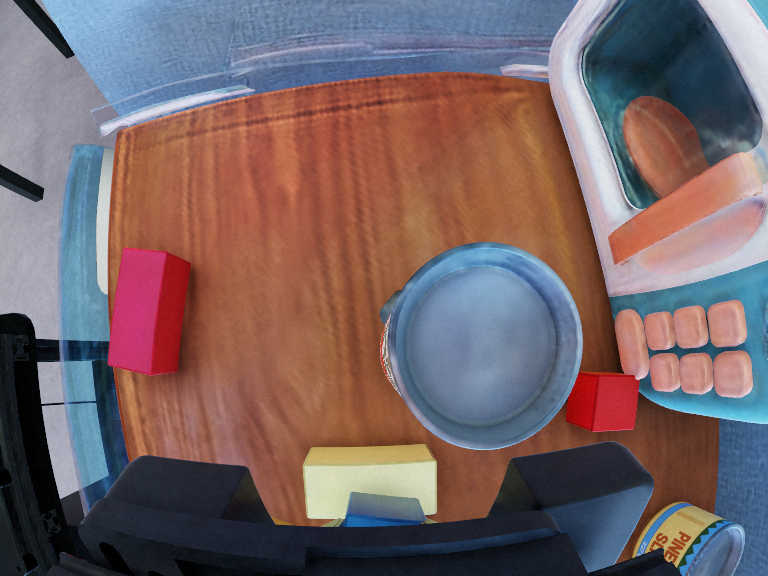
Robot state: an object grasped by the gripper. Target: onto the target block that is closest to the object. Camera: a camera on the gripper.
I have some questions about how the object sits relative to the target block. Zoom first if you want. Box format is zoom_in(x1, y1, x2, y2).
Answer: zoom_in(240, 286, 530, 576)
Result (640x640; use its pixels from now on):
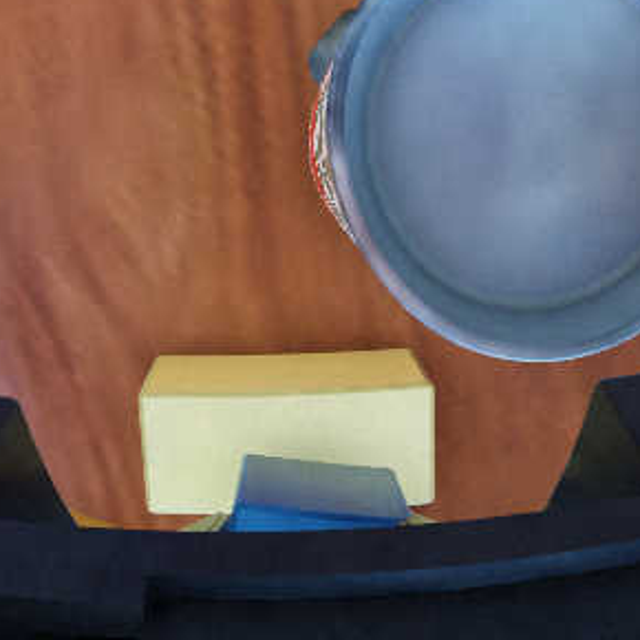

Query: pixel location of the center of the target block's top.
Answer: [288, 454]

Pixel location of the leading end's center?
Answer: [310, 529]

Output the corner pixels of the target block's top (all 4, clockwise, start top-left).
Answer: [136, 391], [434, 382], [435, 504], [146, 514]

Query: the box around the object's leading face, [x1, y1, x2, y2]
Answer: [226, 451, 396, 600]

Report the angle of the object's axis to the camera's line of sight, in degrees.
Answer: 23°

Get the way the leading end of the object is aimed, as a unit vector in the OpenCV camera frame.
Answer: [-0.03, 0.21, 0.98]

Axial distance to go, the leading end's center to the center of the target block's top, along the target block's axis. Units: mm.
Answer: 15 mm

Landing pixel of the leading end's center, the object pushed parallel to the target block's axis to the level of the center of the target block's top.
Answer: [307, 499]

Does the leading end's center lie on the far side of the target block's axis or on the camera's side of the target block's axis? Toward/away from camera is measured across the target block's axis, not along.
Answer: far side

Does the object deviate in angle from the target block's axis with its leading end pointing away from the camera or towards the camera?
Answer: away

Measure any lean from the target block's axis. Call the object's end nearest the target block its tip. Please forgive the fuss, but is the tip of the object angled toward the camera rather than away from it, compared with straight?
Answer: No

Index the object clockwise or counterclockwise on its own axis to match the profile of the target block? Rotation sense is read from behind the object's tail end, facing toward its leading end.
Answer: counterclockwise

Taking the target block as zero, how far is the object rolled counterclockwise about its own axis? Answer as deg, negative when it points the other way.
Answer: -9

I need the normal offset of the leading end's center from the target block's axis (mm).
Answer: 11 mm
